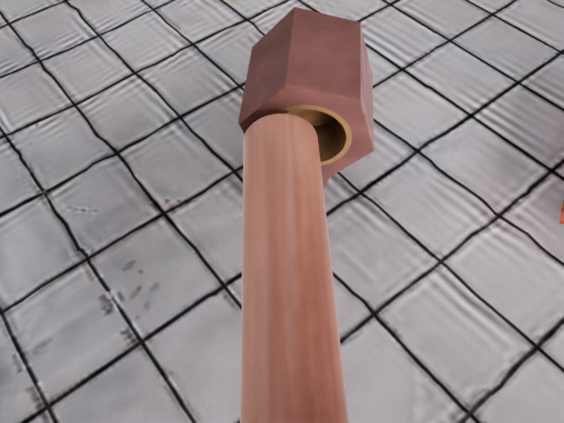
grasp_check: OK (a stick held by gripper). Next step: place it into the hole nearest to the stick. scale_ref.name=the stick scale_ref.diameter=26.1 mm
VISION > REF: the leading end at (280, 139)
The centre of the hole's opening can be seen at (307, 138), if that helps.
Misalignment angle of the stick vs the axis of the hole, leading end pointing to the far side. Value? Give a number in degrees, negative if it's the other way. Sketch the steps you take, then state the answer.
If it were straight, the stick would be seen about 47° from end-on
It's seen about 45° from end-on
Its rear end leans 47 - 45 = 2° to the near side, so its leading end points to the far side
Final answer: 2
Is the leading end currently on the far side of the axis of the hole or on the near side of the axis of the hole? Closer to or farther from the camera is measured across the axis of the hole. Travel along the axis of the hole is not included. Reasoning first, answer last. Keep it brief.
Leading end at (280, 139), hole at (307, 138)
Gap along the axis ≈ 6.2 mm
Pushed straight in, it lands at (282, 126)
Its miss has a component of 9.1 px to the near side
Scale that way ≈ 1.92 px/mm
Offset = 9.1 / 1.92 = 4.7 mm
Final answer: Near side
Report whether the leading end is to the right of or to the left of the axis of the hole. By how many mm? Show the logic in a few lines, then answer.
Leading end at (280, 139), hole at (307, 138)
Gap along the axis ≈ 6.2 mm
Pushed straight in, it lands at (282, 126)
Its miss has a component of 26.1 px left
Scale that way ≈ 2.75 px/mm
Offset = 26.1 / 2.75 = 9.5 mm
Final answer: Left, 9.5 mm
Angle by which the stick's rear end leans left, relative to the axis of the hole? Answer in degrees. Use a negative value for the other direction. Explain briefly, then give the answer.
Leading end at (280, 139)
50 mm back along its center line: (286, 261)
If it were straight, that would be at (266, 263)
The difference has a component of 20.2 px right
At about 3.38 px/mm, that's 20.2 / 3.38 = 6.0 mm
Its rear end leans asin(6.0 / 50) = 7° that way, so its leading end points left
Final answer: -7
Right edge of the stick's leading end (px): (317, 139)
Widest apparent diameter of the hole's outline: 78 px
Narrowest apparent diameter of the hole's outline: 54 px
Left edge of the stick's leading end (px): (243, 138)
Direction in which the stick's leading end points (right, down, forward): [-0.04, -0.80, 0.60]
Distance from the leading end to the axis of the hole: 10.6 mm
